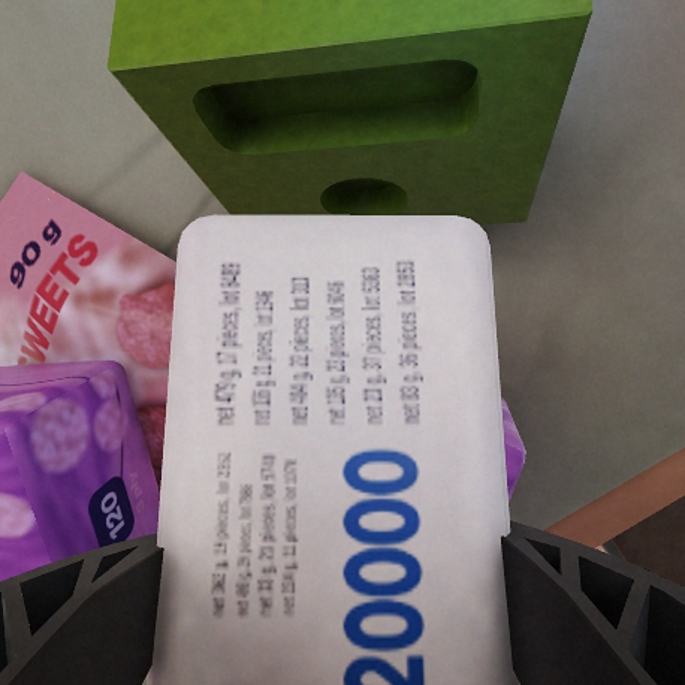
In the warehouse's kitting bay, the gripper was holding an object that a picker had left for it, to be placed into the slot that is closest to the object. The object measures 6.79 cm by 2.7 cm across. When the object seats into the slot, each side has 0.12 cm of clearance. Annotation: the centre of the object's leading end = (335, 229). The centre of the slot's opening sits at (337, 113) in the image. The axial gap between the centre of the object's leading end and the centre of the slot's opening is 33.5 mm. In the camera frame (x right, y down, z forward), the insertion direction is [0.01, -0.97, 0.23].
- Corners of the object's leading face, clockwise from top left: (191, 209), (476, 210), (457, 247), (212, 246)
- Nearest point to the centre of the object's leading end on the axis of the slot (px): (335, 236)
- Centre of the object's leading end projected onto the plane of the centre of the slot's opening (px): (337, 103)

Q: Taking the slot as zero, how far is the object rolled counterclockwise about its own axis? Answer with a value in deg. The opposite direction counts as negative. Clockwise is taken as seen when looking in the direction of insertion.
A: -10.7
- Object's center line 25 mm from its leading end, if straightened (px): (333, 334)
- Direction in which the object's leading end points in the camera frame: [-0.01, -0.97, 0.23]
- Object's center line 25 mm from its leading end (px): (335, 334)

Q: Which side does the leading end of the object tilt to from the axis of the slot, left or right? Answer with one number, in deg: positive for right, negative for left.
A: -0.9

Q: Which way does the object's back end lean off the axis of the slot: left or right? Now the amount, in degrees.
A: Right, 0.9°

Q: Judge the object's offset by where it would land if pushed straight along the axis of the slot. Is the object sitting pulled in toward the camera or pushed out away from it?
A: Pulled in toward the camera, 4 mm.

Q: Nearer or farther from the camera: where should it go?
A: farther

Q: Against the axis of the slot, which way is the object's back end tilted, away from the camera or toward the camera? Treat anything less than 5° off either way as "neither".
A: neither
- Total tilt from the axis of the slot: 1.0°
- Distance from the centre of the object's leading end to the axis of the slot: 4 mm
